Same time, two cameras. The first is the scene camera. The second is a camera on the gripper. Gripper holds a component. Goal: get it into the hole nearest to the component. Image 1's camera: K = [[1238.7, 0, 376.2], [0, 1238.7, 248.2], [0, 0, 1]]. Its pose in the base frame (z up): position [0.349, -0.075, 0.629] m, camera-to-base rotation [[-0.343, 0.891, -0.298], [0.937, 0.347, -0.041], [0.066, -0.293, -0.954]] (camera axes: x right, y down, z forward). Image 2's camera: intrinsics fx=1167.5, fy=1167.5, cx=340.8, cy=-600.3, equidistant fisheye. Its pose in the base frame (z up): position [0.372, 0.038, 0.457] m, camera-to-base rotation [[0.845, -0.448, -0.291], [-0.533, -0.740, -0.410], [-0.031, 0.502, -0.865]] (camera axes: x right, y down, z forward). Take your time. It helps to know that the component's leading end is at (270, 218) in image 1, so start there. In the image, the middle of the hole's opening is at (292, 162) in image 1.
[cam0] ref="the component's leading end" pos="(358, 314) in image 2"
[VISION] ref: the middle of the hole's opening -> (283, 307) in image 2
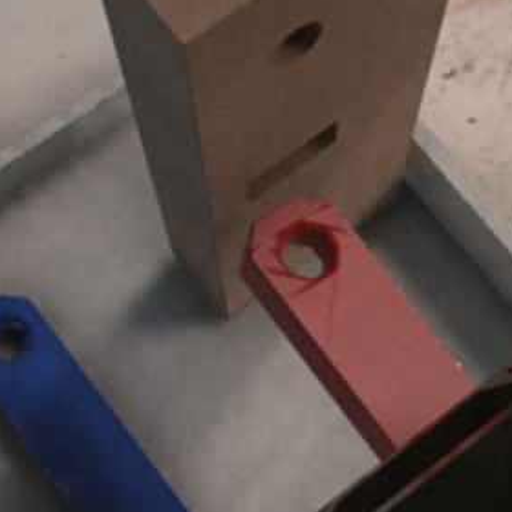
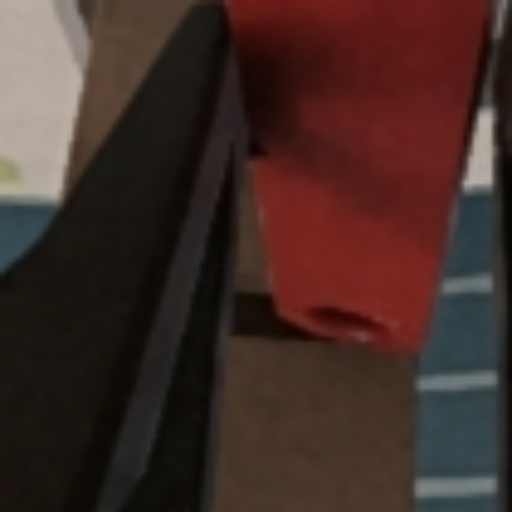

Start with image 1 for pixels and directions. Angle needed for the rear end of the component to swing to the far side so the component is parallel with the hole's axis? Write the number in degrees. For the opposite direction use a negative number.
-2

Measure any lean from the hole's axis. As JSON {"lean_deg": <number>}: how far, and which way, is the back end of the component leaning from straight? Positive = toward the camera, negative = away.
{"lean_deg": -2}

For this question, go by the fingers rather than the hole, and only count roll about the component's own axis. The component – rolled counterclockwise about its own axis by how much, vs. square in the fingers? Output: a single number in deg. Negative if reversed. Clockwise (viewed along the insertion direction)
-15

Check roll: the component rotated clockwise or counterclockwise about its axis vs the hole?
clockwise

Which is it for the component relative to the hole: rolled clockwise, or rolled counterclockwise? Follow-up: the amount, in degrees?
clockwise, 15°

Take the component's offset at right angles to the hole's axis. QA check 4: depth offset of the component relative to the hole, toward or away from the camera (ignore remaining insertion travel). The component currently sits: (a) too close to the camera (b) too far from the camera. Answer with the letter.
a

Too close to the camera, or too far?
Too close.

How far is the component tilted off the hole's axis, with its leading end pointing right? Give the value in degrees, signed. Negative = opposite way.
1

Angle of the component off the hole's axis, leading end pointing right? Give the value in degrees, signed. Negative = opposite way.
1
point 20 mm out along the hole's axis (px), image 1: (358, 242)
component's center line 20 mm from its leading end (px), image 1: (335, 303)
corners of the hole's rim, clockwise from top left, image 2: (211, 269), (360, 277), (358, 343), (203, 334)
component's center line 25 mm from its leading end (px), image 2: (359, 258)
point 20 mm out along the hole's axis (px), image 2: (273, 268)
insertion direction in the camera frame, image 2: [0.02, 0.87, 0.50]
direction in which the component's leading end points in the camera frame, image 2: [0.00, 0.88, 0.47]
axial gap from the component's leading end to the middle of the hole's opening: 7 mm
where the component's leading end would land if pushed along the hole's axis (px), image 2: (358, 326)
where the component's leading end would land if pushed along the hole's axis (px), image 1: (246, 190)

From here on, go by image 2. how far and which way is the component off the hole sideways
10 mm right

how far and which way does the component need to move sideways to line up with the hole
10 mm left
